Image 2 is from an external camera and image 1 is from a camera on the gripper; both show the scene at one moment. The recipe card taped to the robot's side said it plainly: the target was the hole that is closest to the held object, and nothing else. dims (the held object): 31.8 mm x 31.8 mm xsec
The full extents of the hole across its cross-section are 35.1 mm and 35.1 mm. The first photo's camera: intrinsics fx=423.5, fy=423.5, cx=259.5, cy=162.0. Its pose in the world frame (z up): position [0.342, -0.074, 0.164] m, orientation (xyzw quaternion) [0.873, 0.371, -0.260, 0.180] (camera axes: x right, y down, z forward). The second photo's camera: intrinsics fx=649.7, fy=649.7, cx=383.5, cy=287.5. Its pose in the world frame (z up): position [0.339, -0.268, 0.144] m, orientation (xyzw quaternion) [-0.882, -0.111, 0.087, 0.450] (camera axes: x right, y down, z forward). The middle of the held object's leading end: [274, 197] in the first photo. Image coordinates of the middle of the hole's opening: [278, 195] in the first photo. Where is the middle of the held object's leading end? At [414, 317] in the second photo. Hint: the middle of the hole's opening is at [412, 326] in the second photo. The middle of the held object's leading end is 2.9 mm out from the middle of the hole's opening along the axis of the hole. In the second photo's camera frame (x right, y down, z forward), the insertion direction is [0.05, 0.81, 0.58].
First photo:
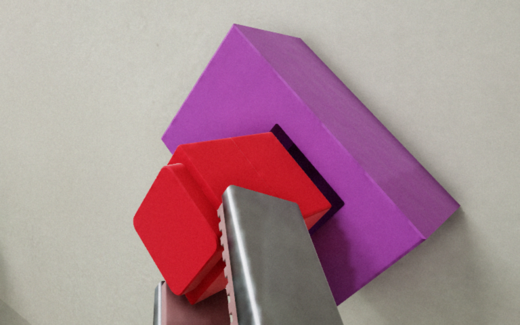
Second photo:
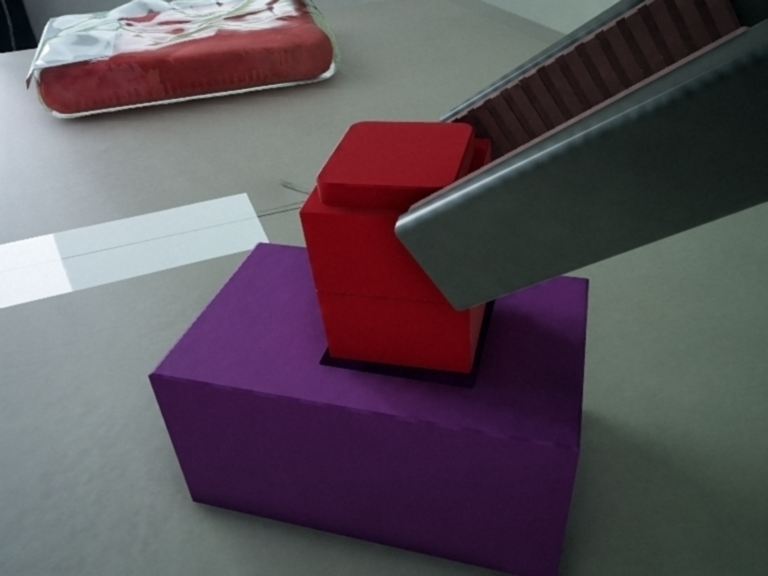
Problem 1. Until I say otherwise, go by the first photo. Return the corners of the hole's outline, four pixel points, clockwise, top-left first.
[276, 122], [345, 203], [279, 265], [223, 188]
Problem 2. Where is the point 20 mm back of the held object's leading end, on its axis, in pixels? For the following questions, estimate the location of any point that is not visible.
[232, 211]
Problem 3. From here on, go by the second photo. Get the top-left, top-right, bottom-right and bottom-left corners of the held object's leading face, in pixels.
[368, 271], [491, 280], [470, 374], [329, 357]
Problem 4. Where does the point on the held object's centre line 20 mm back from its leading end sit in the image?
[407, 248]
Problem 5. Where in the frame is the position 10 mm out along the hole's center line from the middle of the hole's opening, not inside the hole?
[411, 292]
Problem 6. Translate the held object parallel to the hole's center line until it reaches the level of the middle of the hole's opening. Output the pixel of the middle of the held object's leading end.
[414, 326]
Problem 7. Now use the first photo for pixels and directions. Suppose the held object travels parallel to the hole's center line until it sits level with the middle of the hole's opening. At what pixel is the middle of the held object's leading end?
[279, 196]
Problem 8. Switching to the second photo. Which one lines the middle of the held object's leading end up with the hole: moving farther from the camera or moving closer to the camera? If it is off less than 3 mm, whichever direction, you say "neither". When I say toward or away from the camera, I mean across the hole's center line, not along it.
neither
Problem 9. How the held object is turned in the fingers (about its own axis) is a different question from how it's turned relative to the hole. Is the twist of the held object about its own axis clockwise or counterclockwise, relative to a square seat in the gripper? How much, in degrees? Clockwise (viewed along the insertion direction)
1° clockwise
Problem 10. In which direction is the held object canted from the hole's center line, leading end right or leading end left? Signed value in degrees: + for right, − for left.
3
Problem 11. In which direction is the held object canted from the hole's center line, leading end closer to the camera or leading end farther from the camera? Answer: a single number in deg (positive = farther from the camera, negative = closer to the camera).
3
